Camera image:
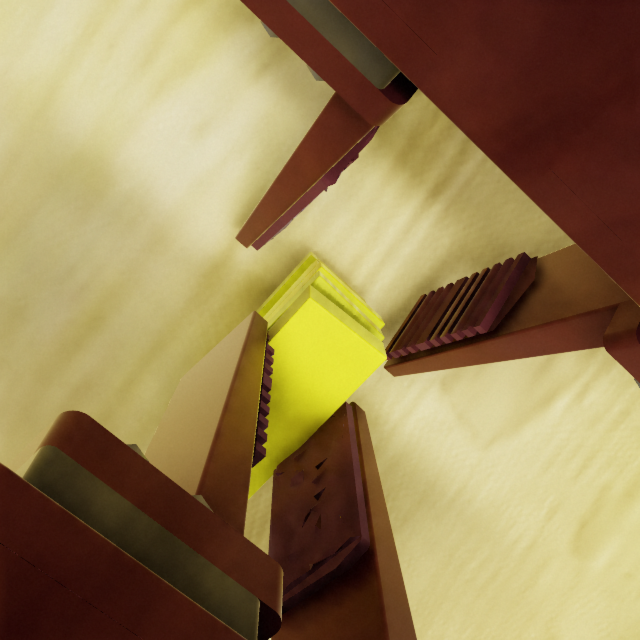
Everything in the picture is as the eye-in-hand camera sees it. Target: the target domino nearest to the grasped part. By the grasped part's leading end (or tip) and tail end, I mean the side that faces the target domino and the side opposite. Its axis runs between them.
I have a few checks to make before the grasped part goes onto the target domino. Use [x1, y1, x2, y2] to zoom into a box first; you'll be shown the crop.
[150, 220, 490, 560]
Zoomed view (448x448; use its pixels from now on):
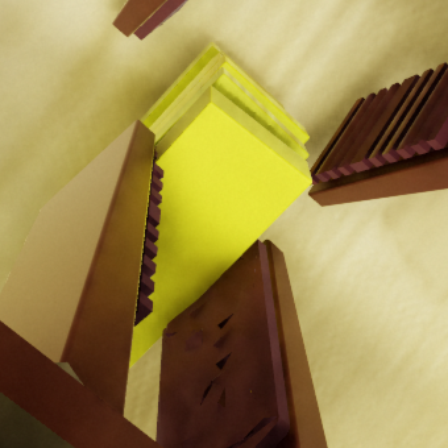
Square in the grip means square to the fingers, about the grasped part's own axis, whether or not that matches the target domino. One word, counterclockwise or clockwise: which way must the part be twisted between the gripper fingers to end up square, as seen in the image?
clockwise
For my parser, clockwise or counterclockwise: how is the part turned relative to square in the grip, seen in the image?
counterclockwise
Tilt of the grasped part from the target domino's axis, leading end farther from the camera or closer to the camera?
Closer
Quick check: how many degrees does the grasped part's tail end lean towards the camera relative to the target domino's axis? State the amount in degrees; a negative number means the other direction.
-10
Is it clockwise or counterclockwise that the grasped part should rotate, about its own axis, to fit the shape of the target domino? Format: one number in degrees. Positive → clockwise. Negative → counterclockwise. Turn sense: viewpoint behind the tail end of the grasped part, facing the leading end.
4
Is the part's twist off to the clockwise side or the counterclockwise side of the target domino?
counterclockwise
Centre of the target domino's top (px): [172, 209]
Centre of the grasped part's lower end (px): [167, 223]
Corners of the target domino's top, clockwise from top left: [223, 71], [311, 155], [125, 339], [35, 263]
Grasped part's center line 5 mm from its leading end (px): [166, 238]
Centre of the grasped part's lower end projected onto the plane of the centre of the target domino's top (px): [168, 210]
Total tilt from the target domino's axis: 10 deg
